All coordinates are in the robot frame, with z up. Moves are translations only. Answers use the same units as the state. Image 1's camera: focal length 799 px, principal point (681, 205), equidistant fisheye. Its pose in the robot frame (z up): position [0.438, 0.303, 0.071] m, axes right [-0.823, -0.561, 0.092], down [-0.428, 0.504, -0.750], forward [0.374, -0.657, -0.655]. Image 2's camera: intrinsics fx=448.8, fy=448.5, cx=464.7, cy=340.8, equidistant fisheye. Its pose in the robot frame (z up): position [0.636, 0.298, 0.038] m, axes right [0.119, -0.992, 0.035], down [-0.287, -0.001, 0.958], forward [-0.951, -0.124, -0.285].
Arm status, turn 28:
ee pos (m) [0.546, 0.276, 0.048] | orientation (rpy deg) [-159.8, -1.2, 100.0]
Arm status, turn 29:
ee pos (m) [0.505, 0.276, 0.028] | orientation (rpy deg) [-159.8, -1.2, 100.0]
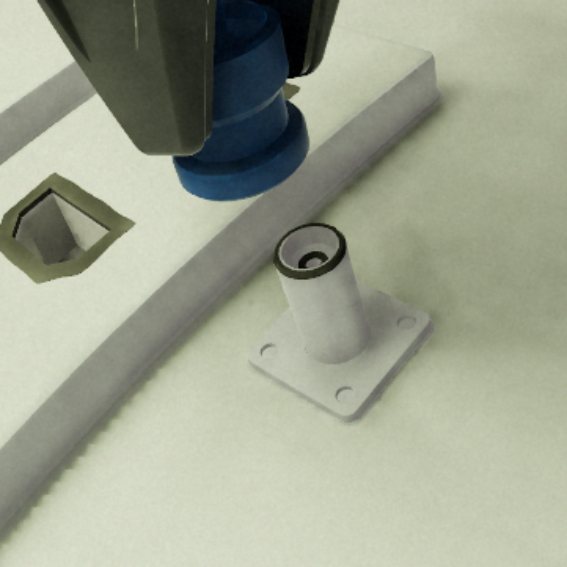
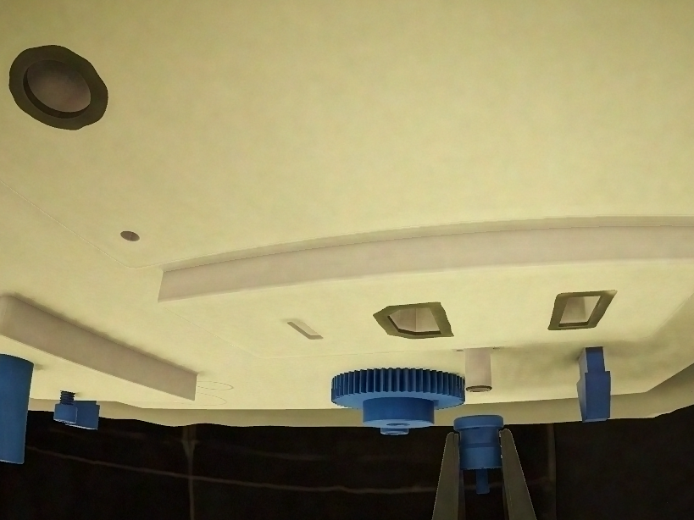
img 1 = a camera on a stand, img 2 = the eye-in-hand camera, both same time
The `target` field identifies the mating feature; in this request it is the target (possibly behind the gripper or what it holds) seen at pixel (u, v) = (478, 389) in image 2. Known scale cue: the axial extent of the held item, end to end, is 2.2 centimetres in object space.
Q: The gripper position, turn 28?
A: [0.546, 0.276, 0.048]

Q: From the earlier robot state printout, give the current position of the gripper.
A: [0.505, 0.276, 0.028]
